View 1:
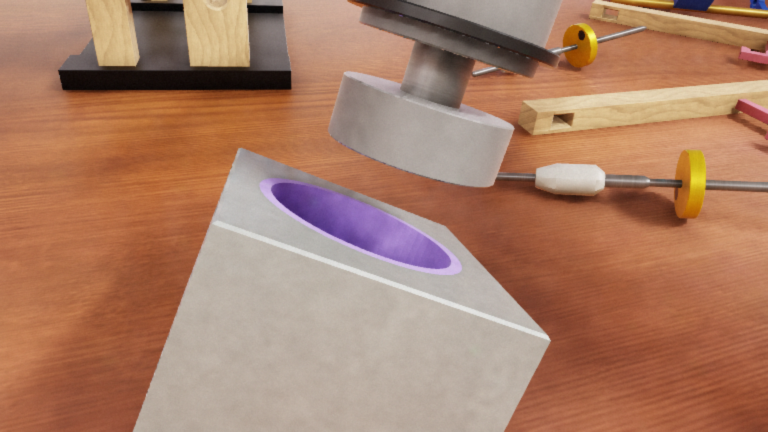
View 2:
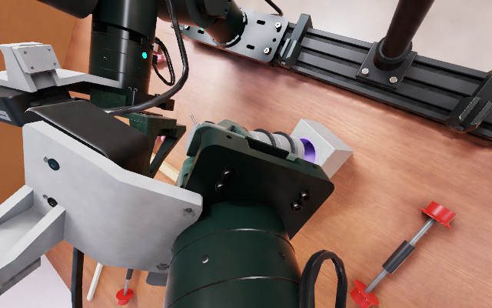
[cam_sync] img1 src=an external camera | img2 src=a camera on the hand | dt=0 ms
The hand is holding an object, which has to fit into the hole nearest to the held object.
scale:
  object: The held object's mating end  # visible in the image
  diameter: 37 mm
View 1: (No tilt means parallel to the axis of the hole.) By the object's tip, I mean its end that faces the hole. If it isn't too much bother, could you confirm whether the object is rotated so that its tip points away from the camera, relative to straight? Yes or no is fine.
Yes
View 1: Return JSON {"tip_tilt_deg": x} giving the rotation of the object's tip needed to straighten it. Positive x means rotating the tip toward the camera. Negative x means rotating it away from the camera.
{"tip_tilt_deg": 5}
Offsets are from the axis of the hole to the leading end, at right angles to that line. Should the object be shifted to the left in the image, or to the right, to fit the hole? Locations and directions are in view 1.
It should be shifted to the left.
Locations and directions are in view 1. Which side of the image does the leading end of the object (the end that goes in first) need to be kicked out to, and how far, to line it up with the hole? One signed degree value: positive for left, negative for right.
5°
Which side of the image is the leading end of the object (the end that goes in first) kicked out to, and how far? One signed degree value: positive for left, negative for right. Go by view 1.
-5°
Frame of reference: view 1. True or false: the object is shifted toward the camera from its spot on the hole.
True
